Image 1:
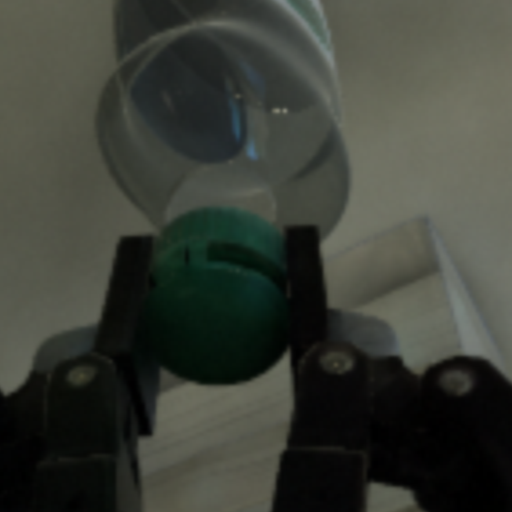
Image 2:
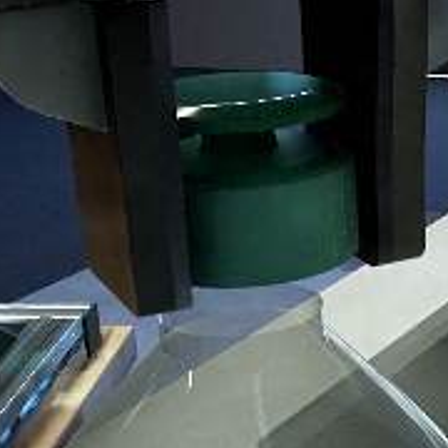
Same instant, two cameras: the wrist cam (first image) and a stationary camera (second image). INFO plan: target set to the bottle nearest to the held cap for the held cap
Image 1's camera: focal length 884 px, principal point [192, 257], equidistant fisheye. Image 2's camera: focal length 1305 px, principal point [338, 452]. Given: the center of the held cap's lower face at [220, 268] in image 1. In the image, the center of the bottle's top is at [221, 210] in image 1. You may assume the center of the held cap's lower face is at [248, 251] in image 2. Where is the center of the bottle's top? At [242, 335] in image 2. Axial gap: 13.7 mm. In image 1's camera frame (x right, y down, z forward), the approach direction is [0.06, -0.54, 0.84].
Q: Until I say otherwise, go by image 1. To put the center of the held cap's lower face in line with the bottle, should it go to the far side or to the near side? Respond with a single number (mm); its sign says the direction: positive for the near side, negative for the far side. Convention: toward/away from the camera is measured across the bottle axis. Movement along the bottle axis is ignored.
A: +6
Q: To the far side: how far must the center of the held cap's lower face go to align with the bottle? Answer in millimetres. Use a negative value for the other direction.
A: -6
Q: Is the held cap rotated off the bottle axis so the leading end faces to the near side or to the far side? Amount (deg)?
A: Near side, 1°
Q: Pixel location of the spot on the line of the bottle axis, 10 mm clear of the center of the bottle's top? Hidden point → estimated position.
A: [220, 235]
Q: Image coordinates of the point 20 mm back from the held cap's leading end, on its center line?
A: [216, 328]
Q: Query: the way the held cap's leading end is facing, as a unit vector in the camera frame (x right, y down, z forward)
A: [0.06, -0.55, 0.83]
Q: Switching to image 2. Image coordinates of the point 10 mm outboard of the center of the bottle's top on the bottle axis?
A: [236, 268]
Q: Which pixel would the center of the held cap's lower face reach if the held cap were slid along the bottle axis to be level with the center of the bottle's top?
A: [256, 348]
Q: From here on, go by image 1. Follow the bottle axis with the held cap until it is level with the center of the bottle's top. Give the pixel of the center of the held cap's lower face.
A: [222, 233]
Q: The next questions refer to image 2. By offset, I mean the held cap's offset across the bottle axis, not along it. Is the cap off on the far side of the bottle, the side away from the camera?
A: No
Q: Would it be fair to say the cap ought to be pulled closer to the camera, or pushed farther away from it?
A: pushed
